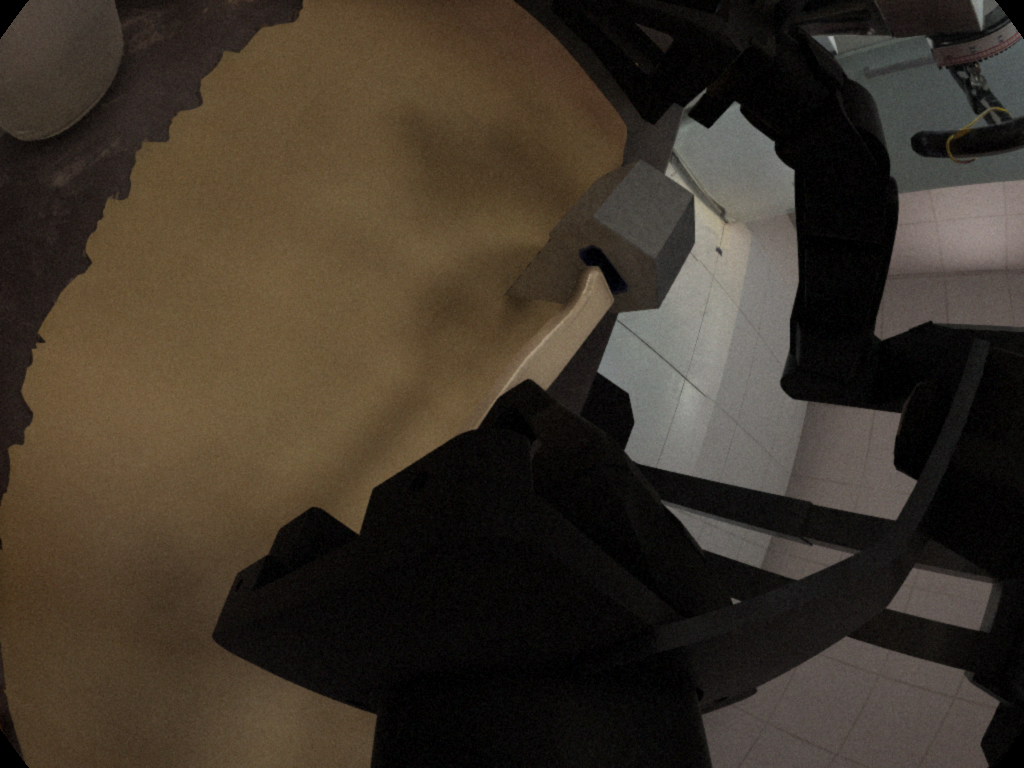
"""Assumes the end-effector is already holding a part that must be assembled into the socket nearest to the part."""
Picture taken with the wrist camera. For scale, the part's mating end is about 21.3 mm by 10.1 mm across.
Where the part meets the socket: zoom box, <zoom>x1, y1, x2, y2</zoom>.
<zoom>490, 190, 720, 420</zoom>
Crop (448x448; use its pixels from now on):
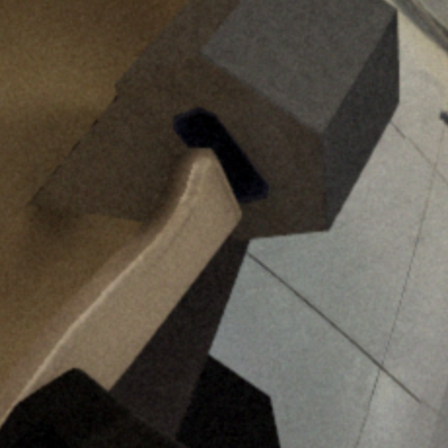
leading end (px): (217, 179)
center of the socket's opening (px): (220, 157)
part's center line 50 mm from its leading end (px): (74, 353)
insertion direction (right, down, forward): [0.56, -0.77, 0.30]
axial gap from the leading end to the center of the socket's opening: 5.4 mm
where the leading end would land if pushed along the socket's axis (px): (228, 162)
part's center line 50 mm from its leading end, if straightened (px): (89, 360)
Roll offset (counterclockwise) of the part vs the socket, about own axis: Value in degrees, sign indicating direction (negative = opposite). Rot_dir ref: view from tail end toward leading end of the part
-16.6
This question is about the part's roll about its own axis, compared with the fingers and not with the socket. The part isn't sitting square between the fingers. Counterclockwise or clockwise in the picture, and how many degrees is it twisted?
Clockwise, 15.3°
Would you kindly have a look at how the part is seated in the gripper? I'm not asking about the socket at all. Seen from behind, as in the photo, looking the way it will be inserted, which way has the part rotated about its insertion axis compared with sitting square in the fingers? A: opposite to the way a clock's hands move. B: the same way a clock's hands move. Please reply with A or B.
B
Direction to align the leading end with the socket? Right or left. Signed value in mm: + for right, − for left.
-2.1
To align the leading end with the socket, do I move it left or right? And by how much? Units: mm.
left, 2.1 mm
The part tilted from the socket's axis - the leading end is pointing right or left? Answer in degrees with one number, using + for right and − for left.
3.5
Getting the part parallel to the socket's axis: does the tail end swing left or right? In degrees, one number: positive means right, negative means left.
3.5
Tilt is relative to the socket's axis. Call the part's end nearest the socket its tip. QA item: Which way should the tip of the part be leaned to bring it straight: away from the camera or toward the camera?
The tip should be leaned 2.4° away from the camera.
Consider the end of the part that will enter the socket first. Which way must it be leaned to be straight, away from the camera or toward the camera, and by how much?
Away from the camera, 2.4°
